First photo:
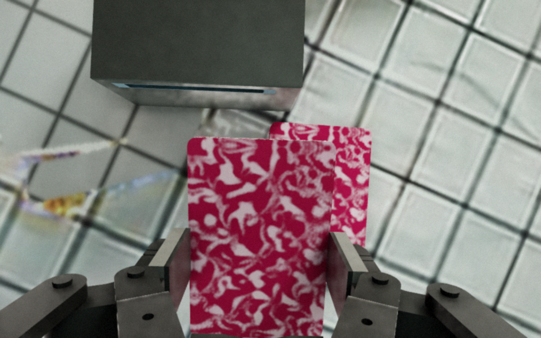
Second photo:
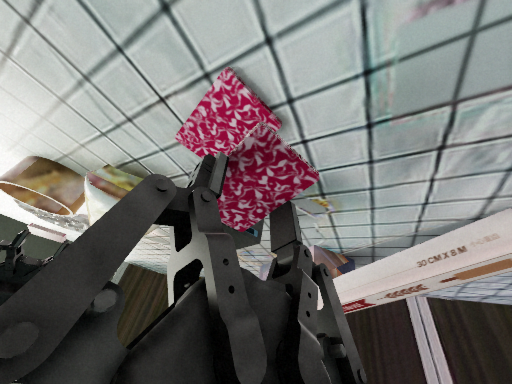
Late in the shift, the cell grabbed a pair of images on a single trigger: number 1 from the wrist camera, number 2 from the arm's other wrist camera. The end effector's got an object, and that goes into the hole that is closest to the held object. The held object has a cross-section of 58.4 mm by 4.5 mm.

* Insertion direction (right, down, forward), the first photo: [0.04, -1.00, 0.02]
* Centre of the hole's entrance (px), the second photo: x=233, y=221
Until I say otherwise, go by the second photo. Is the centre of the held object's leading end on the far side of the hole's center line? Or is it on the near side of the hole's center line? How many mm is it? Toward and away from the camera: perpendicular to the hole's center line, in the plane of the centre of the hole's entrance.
33 mm to the near side
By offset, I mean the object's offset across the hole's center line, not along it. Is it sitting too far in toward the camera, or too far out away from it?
Too far in toward the camera
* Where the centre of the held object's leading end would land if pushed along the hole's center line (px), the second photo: x=203, y=223
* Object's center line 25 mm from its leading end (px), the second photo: x=233, y=202
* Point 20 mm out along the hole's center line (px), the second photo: x=244, y=216
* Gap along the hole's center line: 23 mm
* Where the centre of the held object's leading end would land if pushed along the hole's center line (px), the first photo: x=264, y=81
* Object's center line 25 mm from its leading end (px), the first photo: x=260, y=199
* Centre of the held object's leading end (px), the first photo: x=262, y=138
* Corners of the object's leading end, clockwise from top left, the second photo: x=187, y=200, x=241, y=228, x=241, y=232, x=186, y=204
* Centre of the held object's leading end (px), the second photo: x=215, y=217
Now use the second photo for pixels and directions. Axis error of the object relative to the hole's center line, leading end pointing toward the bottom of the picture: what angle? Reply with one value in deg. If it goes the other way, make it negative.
9
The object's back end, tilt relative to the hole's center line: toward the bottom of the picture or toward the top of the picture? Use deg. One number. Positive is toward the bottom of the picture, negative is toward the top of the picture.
-9
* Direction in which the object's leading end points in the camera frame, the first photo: [0.04, -0.98, -0.22]
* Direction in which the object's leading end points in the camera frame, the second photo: [-0.67, 0.54, 0.51]
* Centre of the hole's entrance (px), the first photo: x=195, y=88
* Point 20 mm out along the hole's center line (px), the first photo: x=193, y=133
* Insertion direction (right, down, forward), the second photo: [-0.65, 0.36, 0.67]
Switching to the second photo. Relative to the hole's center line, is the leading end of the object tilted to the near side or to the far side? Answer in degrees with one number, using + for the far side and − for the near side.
-10
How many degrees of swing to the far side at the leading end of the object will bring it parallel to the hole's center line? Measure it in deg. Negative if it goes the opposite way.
10
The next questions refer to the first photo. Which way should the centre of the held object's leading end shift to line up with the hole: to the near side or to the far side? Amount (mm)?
20 mm to the far side
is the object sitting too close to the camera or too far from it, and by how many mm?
too close to the camera, 20 mm
